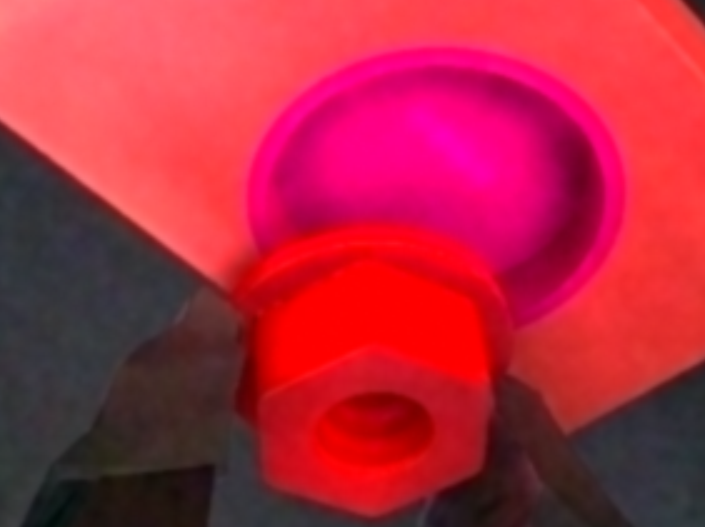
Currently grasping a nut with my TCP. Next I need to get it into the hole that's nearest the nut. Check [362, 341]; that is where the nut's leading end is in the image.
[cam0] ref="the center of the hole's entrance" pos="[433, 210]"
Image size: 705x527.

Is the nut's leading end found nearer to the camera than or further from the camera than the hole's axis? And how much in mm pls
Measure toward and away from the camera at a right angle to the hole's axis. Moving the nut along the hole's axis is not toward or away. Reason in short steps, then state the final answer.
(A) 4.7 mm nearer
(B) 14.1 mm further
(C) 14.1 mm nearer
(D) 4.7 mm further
Leading end at [362, 341], hole at [433, 210]
Gap along the axis ≈ 6.1 mm
Pushed straight in, it lands at [362, 304]
Its miss has a component of 91.6 px further from the camera
Scale that way ≈ 6.5 px/mm
Offset = 91.6 / 6.5 = 14.1 mm
Answer: B

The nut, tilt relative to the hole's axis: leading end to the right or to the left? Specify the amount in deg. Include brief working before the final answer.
Leading end at [362, 341]
10 mm back along its center line: [371, 408]
If it were straight, that would be at [361, 409]
The difference has a component of 9.4 px to the right
At about 9.28 px/mm, that's 9.4 / 9.28 = 1.0 mm
Its rear end leans asin(1.0 / 10) = 6° that way, so its leading end points to the left
Answer: 6° left

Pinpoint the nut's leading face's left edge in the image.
[215, 354]

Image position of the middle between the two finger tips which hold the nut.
[336, 364]

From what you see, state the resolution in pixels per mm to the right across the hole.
8.9

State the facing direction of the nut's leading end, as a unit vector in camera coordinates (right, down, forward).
[-0.05, -0.52, 0.85]

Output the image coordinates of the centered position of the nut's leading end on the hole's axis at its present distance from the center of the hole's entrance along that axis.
[436, 246]
